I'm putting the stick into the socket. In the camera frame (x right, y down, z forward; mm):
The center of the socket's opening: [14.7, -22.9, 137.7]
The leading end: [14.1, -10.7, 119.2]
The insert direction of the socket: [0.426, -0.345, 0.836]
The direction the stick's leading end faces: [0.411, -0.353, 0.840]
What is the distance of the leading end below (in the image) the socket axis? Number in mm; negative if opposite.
+4.2

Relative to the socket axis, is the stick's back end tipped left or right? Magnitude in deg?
right, 1°

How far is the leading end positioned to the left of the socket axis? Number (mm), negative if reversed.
-8.7
